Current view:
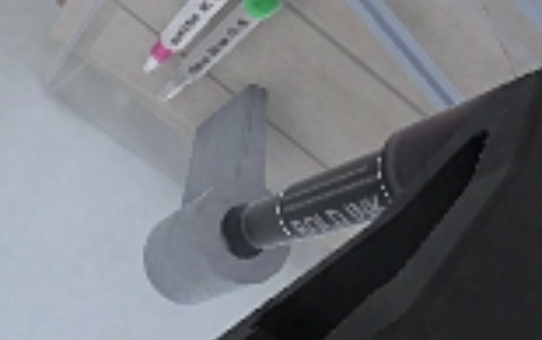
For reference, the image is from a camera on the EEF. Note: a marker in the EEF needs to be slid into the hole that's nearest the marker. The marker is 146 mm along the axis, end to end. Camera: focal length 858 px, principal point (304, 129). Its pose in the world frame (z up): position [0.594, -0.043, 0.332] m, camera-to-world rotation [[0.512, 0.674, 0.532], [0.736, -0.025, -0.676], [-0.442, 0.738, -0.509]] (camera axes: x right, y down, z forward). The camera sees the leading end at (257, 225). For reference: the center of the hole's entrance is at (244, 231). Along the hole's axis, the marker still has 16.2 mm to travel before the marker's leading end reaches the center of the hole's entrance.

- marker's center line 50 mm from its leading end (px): (329, 200)
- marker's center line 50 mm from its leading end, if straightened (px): (336, 188)
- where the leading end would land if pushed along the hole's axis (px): (237, 235)
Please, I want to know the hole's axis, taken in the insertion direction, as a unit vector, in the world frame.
[0.40, -0.92, 0.00]
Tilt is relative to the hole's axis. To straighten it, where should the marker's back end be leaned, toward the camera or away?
It should be leaned away from the camera.
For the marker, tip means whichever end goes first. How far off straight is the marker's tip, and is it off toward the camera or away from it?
4.1°, away from the camera
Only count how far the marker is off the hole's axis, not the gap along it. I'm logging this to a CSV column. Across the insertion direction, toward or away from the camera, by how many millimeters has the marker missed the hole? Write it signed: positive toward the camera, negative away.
3.2
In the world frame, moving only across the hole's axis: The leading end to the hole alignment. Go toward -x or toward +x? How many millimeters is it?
+x, 1.5 mm
